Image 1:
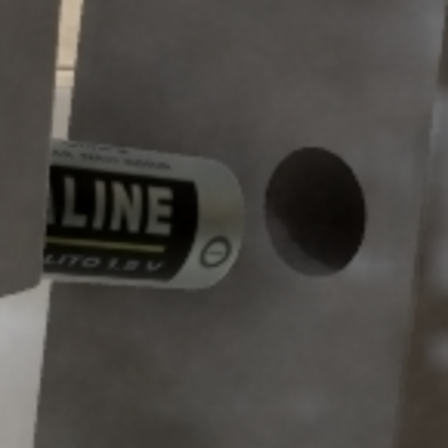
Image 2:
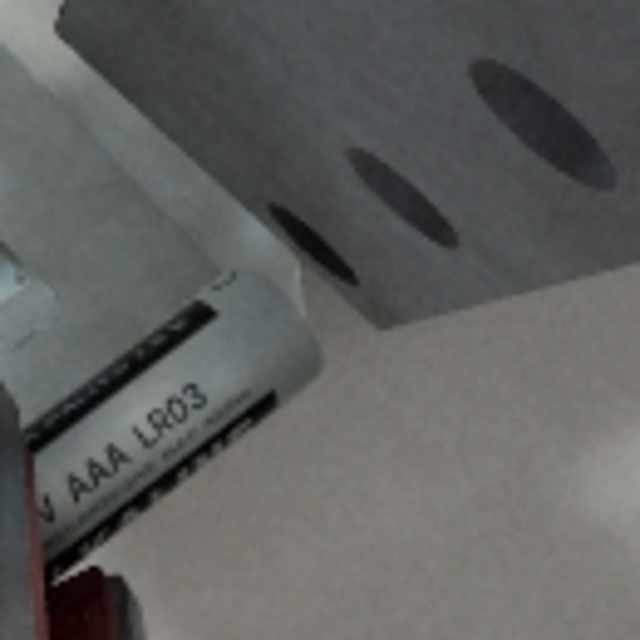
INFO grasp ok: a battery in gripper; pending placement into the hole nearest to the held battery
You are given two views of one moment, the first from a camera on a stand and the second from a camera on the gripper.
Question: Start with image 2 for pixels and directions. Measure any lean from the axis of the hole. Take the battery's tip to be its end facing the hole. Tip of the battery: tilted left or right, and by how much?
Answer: Right by 10°

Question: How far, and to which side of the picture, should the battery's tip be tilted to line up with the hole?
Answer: 10° to the left

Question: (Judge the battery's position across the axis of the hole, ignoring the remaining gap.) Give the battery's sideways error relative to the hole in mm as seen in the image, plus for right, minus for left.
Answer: -1 mm

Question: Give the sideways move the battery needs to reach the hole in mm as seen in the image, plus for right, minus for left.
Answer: +1 mm

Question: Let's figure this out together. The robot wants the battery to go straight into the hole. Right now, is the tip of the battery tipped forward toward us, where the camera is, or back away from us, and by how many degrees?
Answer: Back away from us, 9 degrees.
